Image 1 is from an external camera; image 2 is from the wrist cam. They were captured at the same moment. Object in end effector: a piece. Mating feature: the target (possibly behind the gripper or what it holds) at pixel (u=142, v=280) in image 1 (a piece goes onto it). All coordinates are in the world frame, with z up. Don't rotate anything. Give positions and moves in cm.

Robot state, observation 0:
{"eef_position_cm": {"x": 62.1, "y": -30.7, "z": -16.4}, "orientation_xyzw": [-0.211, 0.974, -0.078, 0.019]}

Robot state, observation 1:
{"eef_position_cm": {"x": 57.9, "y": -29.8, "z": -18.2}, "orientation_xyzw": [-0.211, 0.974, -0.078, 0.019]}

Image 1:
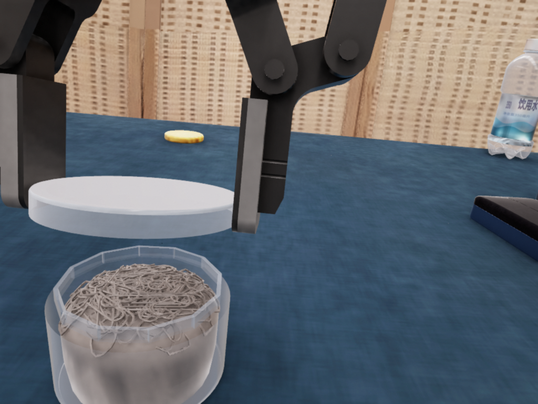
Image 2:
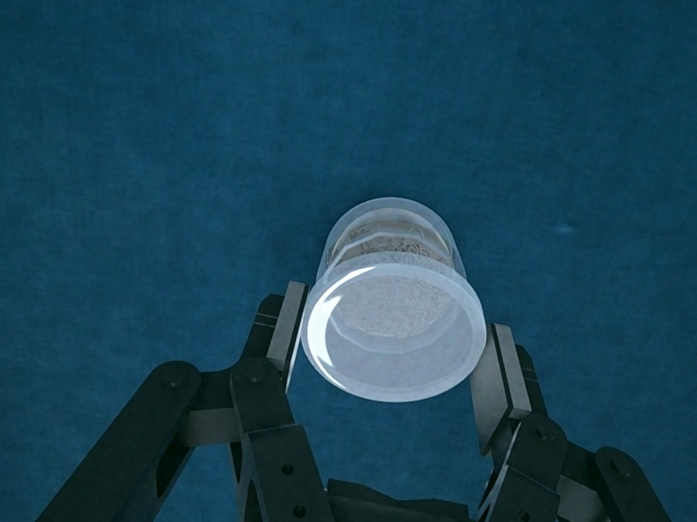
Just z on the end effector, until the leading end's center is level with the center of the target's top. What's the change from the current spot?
{"x": 0.0, "y": 0.0, "z": -2.6}
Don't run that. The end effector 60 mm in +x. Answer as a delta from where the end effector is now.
{"x": 6.0, "y": 0.0, "z": 0.0}
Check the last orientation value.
[-0.211, 0.974, -0.078, 0.019]
